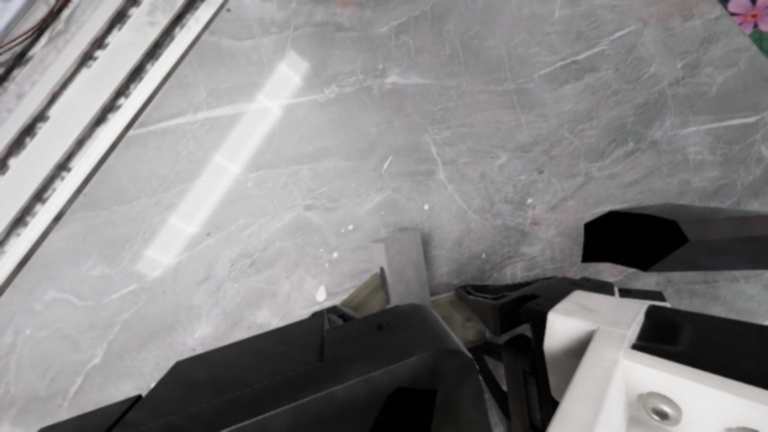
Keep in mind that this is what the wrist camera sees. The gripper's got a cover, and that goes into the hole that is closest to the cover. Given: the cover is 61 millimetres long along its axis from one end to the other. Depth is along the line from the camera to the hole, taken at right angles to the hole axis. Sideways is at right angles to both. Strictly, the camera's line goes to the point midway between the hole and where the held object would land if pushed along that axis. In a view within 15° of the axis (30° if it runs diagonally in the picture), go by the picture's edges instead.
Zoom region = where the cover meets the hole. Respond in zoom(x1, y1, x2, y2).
zoom(300, 250, 400, 350)
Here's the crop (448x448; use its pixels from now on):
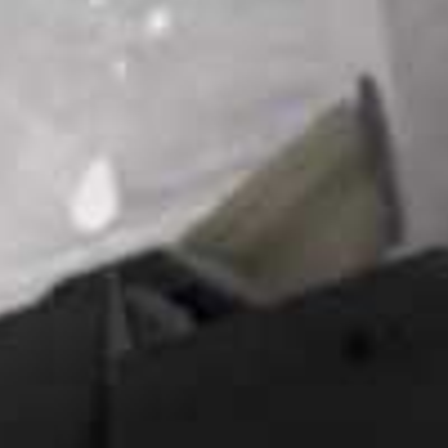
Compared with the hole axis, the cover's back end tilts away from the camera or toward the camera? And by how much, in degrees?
14° toward
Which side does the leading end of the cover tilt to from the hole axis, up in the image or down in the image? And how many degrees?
14° up
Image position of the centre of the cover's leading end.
[371, 165]
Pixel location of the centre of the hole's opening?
[380, 162]
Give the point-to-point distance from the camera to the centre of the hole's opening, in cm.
17.8 cm
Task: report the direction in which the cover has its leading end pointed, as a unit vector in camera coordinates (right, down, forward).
[0.50, -0.27, 0.82]
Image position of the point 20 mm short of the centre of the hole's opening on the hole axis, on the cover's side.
[273, 211]
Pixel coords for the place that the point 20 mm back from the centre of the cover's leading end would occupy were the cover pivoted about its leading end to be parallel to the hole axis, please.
[264, 215]
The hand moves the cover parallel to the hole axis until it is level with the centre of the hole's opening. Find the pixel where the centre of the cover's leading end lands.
[379, 162]
